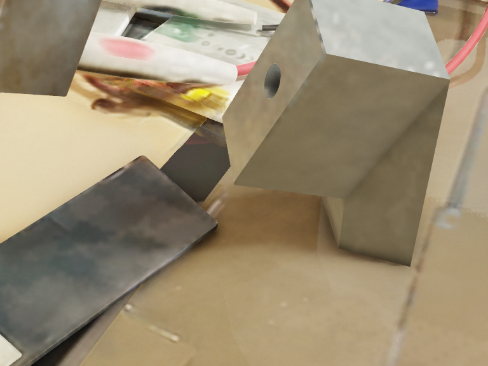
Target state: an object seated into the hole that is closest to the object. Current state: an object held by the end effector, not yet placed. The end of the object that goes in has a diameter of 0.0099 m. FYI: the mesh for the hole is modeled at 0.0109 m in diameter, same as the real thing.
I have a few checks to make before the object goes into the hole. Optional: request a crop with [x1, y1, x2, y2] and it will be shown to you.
[90, 0, 310, 220]
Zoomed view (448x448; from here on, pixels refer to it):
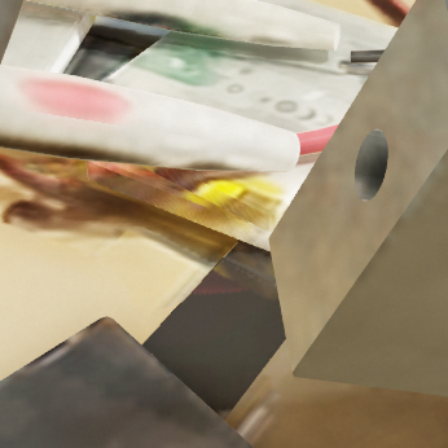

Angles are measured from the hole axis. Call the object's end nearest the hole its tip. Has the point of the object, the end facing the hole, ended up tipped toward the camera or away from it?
Away from it

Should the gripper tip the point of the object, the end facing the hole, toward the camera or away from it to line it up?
Toward the camera

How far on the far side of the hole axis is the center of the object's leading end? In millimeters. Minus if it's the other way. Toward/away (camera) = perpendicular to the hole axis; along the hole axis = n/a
-0.3

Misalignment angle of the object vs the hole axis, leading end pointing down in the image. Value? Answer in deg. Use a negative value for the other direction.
-1

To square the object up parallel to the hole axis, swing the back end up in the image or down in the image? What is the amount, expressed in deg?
up, 1°

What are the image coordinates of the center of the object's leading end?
(288, 151)

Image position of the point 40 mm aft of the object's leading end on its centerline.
(44, 113)

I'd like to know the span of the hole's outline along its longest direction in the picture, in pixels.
73 px

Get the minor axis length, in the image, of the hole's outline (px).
31 px

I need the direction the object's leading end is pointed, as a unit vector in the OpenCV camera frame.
[0.81, 0.05, 0.59]

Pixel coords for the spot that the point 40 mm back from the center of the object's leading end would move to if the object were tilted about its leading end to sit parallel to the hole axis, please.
(24, 102)

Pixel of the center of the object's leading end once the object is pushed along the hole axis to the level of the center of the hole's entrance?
(371, 167)

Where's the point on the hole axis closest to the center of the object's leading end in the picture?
(287, 149)

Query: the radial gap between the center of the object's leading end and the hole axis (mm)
0.4 mm
